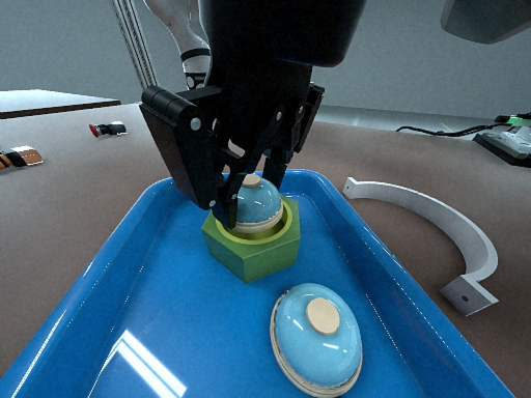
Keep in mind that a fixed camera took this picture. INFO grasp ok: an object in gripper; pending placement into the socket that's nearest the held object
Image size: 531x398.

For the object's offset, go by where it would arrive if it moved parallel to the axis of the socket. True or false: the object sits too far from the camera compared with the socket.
True
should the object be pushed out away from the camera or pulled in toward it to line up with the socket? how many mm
pulled in toward the camera, 3.4 mm
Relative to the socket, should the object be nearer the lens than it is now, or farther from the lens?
Nearer
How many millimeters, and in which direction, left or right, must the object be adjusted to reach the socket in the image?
3.0 mm, right
